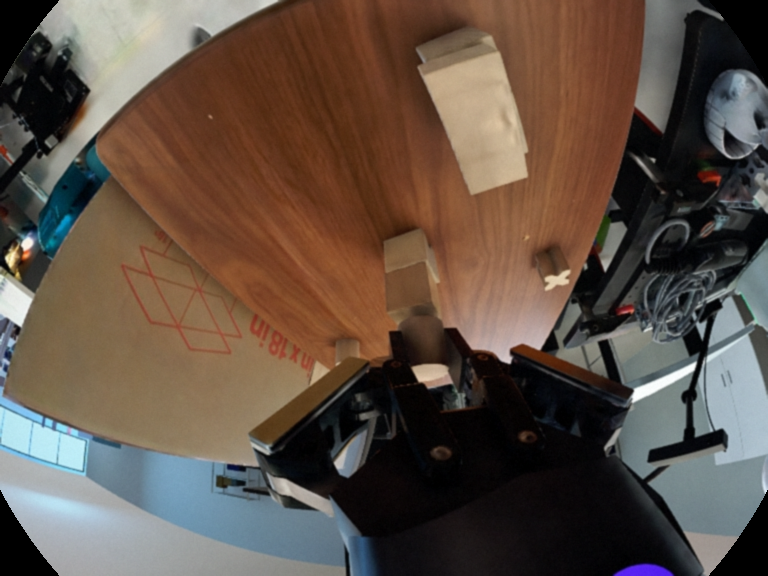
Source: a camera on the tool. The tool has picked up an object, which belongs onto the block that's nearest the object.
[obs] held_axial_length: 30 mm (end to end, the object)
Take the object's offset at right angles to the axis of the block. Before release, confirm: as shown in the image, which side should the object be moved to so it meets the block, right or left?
Left

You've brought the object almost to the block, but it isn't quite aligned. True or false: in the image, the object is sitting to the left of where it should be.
False

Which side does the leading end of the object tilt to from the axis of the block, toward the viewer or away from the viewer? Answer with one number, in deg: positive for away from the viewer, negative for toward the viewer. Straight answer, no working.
3

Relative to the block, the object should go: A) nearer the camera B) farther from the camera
B
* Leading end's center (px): [420, 327]
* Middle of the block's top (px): [415, 317]
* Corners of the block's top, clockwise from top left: [385, 312], [431, 301], [443, 321], [402, 331]
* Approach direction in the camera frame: [-0.05, -0.83, 0.56]
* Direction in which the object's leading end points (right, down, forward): [-0.05, -0.80, 0.60]

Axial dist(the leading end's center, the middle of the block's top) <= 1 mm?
No
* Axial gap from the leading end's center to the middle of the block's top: 8.3 mm
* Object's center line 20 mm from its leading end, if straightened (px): [423, 357]
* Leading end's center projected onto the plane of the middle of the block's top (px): [418, 315]
